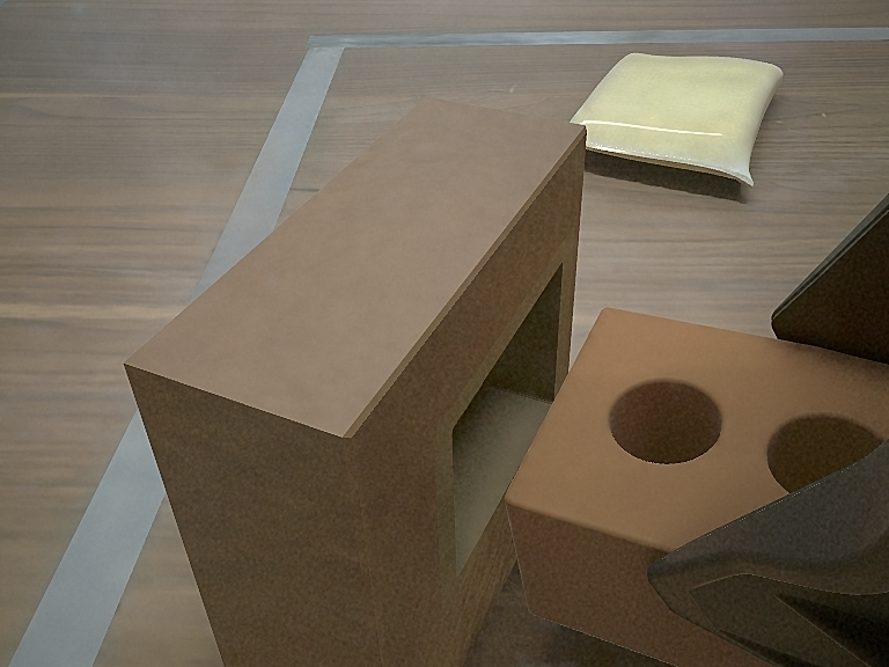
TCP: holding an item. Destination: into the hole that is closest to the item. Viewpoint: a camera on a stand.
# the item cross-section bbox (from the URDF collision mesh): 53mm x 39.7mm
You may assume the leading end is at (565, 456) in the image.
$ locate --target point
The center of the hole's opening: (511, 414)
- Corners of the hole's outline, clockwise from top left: (563, 260), (553, 404), (456, 579), (451, 429)
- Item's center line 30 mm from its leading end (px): (710, 496)
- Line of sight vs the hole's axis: 75 degrees
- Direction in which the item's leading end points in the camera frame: [-0.88, -0.20, 0.44]
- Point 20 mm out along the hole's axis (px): (606, 443)
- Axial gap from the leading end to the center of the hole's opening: 10.9 mm
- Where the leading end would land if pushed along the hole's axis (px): (516, 441)
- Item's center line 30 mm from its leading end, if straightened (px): (709, 502)

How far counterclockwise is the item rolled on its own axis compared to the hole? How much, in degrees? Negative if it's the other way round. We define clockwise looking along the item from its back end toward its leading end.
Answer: +7

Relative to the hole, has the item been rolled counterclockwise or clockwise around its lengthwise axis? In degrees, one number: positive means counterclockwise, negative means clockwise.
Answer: +7

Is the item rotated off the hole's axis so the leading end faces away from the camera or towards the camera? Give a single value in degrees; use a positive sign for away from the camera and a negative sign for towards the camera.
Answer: +5

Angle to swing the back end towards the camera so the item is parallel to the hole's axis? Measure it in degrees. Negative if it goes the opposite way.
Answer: -5

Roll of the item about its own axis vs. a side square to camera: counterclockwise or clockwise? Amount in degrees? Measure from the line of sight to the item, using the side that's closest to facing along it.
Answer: Clockwise, 35 degrees

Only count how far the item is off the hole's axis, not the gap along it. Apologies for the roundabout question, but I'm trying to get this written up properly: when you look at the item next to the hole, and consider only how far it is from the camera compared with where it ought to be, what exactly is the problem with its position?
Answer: It's too far from the camera

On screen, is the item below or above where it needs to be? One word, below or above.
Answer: below

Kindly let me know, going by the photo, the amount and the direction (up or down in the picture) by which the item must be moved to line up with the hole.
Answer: Up, 5.0 mm
